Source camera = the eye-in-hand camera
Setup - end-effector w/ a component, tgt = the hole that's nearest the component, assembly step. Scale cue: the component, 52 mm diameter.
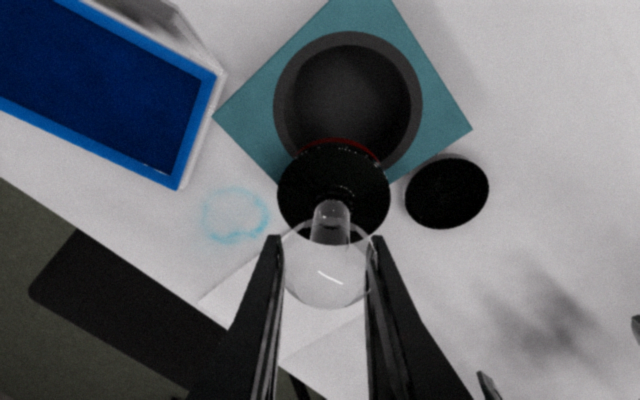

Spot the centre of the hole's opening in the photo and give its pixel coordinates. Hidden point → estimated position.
(346, 114)
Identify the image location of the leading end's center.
(334, 184)
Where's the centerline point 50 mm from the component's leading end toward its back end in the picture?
(329, 247)
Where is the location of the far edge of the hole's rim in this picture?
(344, 172)
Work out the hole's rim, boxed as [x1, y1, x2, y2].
[283, 45, 410, 172]
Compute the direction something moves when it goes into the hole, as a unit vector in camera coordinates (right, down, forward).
[0.07, -0.49, 0.87]
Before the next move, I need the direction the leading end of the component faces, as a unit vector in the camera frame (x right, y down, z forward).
[0.08, -0.50, 0.86]
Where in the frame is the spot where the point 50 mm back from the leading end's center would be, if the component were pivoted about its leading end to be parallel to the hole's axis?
(330, 246)
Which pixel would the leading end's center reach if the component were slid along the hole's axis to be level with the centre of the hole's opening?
(334, 181)
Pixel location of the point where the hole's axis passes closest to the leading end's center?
(346, 116)
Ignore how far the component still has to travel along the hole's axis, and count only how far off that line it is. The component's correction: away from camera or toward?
Toward the camera.
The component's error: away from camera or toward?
Away from the camera.
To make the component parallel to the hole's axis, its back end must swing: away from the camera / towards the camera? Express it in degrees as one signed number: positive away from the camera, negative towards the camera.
-1
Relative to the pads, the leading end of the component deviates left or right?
Right
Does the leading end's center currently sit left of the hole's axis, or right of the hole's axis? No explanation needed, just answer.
Left
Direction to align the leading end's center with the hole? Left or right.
Right
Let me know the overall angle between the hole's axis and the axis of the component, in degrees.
1 degree
